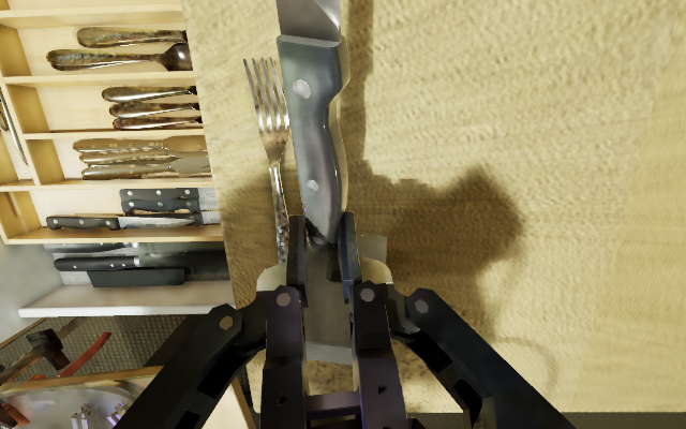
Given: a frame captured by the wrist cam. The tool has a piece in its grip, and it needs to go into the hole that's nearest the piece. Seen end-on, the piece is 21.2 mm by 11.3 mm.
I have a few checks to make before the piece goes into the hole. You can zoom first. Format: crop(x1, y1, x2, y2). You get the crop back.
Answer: crop(230, 130, 420, 320)
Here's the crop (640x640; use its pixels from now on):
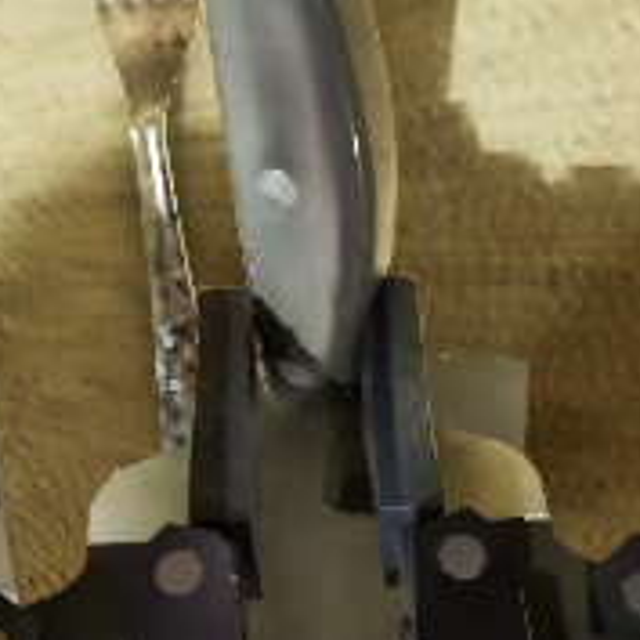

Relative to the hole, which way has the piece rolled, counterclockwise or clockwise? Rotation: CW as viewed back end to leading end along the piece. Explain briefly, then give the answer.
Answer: Across its leading end, its midline runs from (295, 397) to (375, 422)
Matched to the hole, that would run from (293, 405) to (377, 414)
So it's rolled about 12° clockwise
Final answer: clockwise

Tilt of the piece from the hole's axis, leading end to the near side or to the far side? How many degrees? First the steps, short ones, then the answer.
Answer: If it were straight, the piece would be seen about 32° from end-on
It's seen about 33° from end-on
Its back end leans 33 - 32 = 1° to the far side, so its leading end points to the near side
Final answer: 1 deg to the near side

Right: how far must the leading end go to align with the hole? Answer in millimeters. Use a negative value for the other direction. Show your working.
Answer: Leading end at (335, 409), hole at (401, 472)
Gap along the axis ≈ 4.6 mm
Pushed straight in, it lands at (338, 423)
Its miss has a component of 54.6 px left
Scale that way ≈ 5.96 px/mm
Offset = 54.6 / 5.96 = 9.2 mm
Final answer: 9.2

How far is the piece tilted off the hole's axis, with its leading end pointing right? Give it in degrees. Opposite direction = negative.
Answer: -4

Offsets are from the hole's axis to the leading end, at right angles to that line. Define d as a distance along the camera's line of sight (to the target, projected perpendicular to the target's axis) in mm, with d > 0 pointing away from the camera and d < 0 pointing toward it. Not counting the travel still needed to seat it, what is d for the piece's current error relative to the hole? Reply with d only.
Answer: 11.2

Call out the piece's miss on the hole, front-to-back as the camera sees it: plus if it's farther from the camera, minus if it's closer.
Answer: +11.2 mm

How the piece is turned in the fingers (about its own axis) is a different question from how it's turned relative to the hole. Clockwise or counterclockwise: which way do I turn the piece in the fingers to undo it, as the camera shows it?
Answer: counterclockwise

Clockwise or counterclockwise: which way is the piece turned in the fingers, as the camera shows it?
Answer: clockwise
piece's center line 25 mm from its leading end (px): (328, 317)
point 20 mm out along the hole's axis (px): (394, 409)
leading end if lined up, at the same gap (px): (400, 459)
